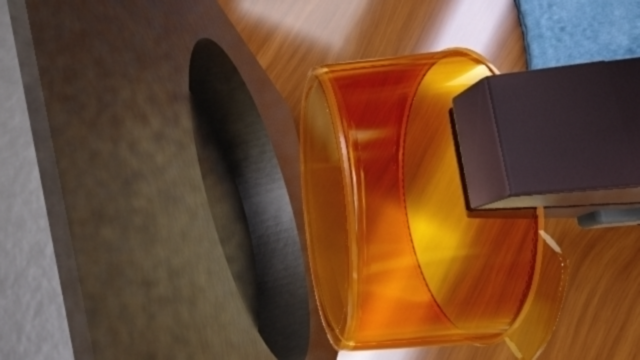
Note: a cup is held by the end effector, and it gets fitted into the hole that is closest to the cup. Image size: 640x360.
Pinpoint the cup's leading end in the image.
(318, 207)
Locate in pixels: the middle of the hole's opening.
(262, 199)
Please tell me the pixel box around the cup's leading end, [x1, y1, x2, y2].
[299, 66, 350, 351]
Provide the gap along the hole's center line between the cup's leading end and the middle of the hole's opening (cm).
1.30 cm
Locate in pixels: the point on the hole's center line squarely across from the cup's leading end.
(308, 185)
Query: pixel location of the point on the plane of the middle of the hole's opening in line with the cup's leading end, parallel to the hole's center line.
(274, 219)
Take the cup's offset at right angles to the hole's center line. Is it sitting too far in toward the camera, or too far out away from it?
Too far out away from it
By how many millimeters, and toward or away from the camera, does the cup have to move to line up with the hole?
8.3 mm toward the camera.
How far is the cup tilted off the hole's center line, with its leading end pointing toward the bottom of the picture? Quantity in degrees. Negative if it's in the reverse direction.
-11
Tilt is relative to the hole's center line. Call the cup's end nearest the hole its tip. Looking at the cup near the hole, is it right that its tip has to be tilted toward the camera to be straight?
No
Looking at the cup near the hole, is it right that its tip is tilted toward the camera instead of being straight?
Yes
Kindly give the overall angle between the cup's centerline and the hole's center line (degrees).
18°
